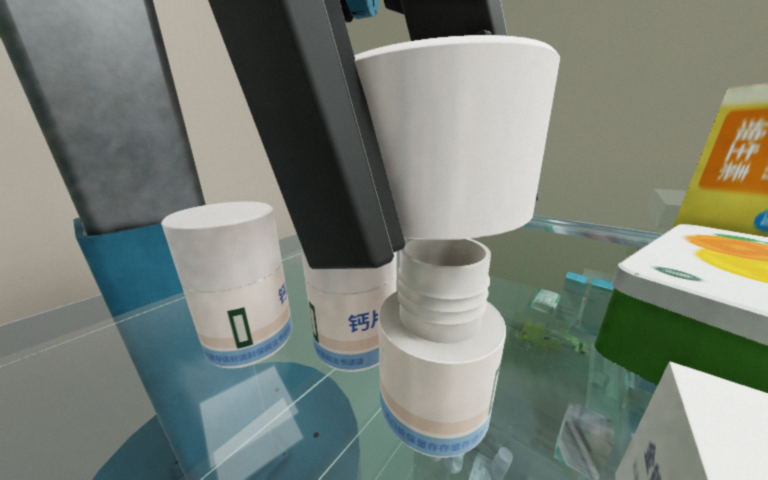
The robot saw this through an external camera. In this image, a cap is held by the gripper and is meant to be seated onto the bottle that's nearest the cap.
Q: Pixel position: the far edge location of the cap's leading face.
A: (434, 190)
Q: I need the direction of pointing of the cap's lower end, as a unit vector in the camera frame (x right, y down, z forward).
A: [0.04, 0.93, 0.37]
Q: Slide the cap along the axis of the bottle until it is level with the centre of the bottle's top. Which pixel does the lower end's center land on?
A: (428, 270)
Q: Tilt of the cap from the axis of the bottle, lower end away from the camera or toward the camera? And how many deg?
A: 1 deg away
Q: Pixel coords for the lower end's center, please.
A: (431, 207)
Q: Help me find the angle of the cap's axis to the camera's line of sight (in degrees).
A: 75
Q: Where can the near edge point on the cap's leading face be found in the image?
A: (426, 240)
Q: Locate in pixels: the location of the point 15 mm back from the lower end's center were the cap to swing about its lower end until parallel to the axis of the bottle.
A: (435, 136)
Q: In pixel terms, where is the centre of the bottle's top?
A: (444, 248)
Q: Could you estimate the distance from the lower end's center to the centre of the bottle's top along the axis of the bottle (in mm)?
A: 16.0
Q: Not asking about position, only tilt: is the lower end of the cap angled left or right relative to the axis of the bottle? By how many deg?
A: 1 deg right
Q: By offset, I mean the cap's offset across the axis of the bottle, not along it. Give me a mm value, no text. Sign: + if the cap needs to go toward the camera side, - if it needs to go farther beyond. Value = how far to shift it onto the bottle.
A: -14.9
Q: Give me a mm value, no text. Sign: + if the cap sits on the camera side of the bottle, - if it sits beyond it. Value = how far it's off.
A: 14.9
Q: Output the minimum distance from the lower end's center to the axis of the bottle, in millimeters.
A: 15.4
